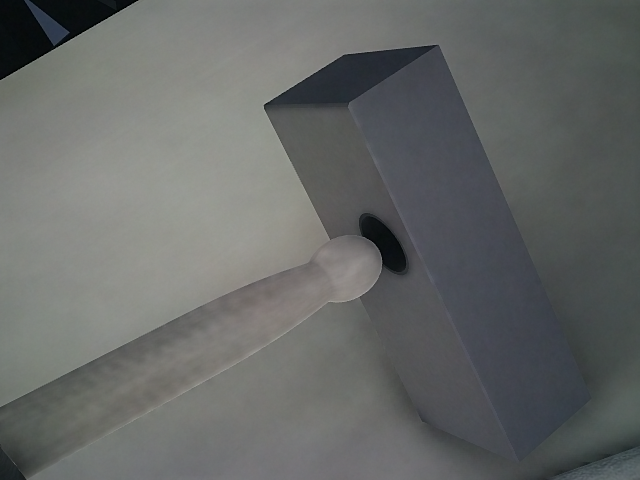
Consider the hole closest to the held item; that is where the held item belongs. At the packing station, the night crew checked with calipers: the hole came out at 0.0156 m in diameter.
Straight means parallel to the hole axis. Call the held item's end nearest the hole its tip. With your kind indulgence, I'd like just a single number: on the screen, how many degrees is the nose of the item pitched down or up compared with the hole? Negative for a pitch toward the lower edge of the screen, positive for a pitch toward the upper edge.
-7°
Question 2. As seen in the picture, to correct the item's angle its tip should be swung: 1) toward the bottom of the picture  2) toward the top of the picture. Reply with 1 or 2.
2
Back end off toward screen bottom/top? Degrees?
Toward screen top, 7°
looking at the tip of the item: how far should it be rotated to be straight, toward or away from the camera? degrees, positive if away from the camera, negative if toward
-10°
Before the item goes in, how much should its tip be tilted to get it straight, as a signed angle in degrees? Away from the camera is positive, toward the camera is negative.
-10°
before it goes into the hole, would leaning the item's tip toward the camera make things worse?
no
